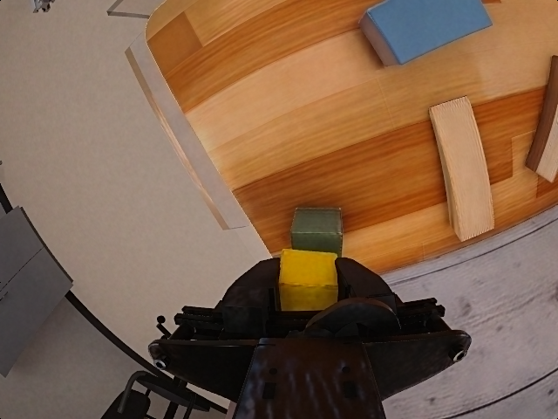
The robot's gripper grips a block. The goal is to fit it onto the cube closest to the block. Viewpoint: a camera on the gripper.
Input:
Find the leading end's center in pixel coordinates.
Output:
(306, 272)
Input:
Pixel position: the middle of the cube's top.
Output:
(316, 252)
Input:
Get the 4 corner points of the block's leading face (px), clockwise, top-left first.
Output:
(282, 247), (337, 252), (327, 293), (278, 290)
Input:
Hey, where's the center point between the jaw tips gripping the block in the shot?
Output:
(308, 281)
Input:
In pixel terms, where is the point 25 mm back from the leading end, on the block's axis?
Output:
(307, 304)
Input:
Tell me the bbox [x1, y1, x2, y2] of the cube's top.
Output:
[289, 232, 343, 270]
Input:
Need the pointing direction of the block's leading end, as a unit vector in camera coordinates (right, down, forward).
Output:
[0.08, -0.37, 0.93]
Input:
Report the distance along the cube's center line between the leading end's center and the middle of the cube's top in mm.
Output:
16 mm
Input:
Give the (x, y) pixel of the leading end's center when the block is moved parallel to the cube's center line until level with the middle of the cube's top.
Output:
(308, 253)
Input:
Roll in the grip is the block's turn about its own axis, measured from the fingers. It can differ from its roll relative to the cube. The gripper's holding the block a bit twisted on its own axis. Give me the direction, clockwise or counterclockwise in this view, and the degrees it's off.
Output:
Clockwise, 9°
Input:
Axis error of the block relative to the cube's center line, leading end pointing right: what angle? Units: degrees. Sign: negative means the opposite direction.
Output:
-5
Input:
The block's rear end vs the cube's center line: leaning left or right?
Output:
Right
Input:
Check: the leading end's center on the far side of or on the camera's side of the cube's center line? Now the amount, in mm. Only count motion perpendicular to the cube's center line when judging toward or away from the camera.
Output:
Far side, 1 mm
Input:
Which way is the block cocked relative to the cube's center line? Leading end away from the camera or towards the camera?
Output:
Away
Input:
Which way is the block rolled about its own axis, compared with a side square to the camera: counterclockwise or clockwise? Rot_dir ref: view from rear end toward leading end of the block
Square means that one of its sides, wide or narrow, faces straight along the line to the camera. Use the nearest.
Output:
Clockwise
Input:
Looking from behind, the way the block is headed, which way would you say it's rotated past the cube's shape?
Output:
Clockwise.
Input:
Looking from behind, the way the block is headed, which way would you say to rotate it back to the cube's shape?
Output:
Counterclockwise.
